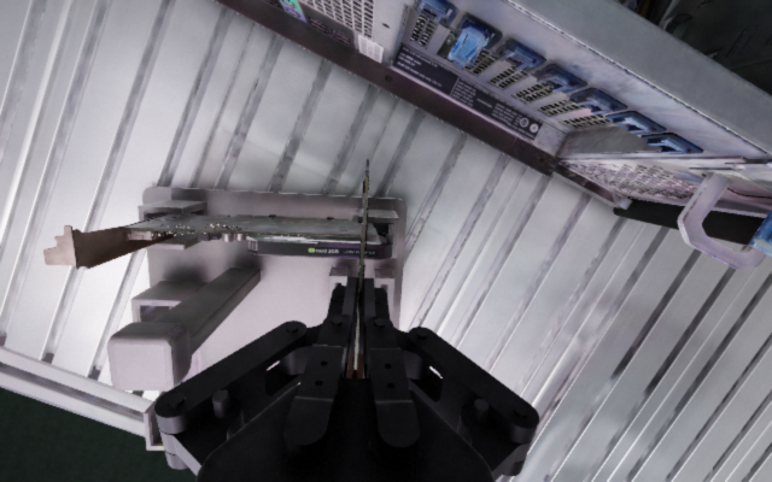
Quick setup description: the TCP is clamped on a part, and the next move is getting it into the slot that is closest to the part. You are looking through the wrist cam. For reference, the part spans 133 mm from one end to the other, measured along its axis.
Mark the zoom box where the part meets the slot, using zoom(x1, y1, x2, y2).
zoom(170, 190, 460, 480)
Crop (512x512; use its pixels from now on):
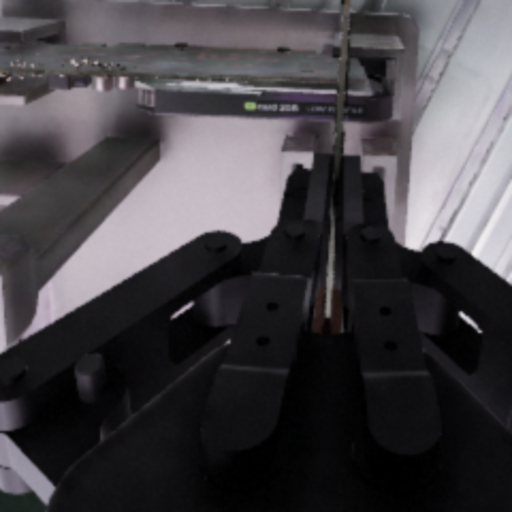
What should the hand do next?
Tilt the part's back end 11 degrees away from the viewer, pivoting on its leading end. Shift the part 6 mm away from the viewer. Then slide it straight in.
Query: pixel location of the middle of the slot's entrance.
(327, 312)
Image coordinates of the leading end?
(329, 280)
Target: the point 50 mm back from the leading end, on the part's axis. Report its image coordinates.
(334, 192)
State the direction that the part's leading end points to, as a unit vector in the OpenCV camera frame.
[-0.09, 0.77, 0.63]
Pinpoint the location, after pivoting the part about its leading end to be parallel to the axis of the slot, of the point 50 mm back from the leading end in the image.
(335, 174)
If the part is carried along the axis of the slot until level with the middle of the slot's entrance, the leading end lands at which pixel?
(326, 324)
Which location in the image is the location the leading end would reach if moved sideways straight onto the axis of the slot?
(329, 269)
